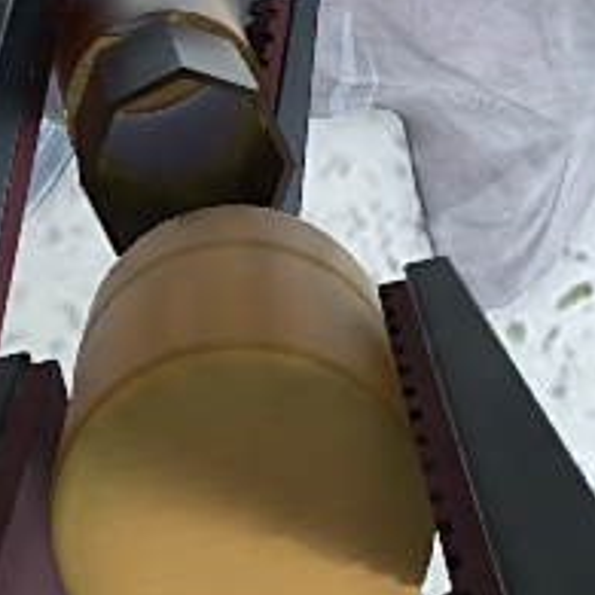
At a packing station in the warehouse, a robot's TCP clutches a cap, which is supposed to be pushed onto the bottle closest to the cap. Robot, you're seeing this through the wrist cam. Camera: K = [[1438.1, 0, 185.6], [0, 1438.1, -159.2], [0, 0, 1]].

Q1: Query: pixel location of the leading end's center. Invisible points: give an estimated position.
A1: (236, 350)
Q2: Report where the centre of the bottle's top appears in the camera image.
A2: (189, 172)
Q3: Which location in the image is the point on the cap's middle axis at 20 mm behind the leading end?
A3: (239, 453)
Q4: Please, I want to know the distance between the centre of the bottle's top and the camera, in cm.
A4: 19.2 cm
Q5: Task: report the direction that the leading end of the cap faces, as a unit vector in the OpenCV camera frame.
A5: [0.02, -0.14, 0.99]
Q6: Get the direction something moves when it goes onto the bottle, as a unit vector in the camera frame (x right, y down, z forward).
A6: [-0.10, -0.08, 0.99]
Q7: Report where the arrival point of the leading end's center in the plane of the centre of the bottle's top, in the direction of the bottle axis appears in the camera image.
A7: (201, 240)
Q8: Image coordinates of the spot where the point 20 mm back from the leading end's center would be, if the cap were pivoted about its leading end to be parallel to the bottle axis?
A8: (266, 441)
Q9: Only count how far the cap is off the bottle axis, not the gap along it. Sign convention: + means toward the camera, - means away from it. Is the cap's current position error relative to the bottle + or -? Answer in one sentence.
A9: The error is -.
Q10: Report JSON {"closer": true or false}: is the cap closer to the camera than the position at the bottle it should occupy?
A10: {"closer": false}
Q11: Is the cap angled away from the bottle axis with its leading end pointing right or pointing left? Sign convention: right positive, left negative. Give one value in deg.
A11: +8
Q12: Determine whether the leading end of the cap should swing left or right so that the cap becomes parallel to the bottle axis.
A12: left
